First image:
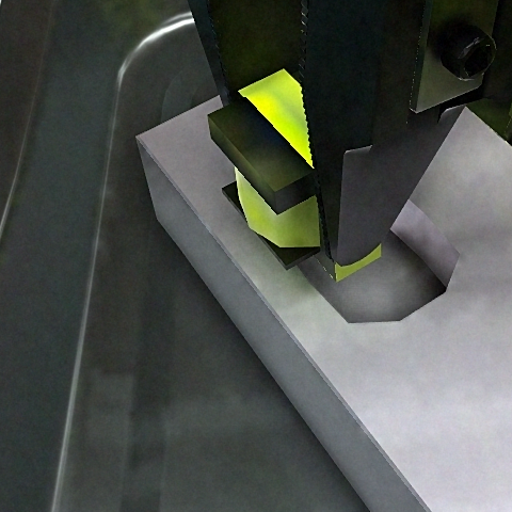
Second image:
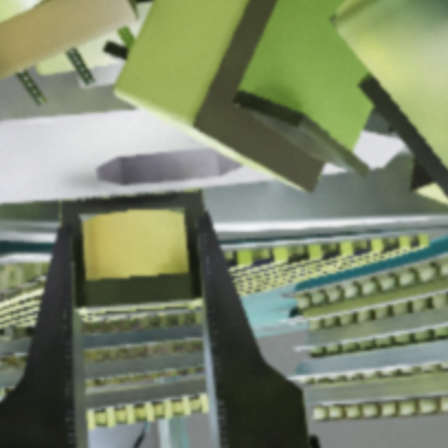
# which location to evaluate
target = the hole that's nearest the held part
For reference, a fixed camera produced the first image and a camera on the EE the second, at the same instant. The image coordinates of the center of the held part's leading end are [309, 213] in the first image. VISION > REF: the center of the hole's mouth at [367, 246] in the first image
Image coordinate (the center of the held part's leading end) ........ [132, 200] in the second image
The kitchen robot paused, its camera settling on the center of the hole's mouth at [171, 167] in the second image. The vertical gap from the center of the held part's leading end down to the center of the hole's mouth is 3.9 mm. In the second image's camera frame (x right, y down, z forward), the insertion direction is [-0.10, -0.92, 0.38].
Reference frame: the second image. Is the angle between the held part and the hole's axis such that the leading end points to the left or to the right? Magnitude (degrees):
Right, 0.6 deg
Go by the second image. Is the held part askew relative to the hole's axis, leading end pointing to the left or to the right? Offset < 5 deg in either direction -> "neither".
neither
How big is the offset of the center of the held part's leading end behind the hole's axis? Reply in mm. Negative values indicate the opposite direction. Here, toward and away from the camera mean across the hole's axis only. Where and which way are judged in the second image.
+4.9
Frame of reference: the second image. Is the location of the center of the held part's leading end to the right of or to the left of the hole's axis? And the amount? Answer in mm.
Left, 7.3 mm
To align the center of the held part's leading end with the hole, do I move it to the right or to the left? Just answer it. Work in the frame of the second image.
Right
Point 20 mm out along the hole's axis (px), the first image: [365, 153]
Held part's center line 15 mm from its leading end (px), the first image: [304, 141]
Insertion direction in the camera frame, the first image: [0.06, 0.71, 0.70]
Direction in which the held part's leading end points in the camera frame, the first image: [0.05, 0.72, 0.69]
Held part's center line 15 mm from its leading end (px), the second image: [138, 286]
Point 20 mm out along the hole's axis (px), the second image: [183, 285]
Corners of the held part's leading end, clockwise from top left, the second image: [59, 200], [202, 189], [200, 199], [64, 210]
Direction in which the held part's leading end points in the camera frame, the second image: [-0.09, -0.91, 0.40]
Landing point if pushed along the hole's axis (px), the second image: [130, 178]
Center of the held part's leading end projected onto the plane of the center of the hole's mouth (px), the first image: [311, 230]
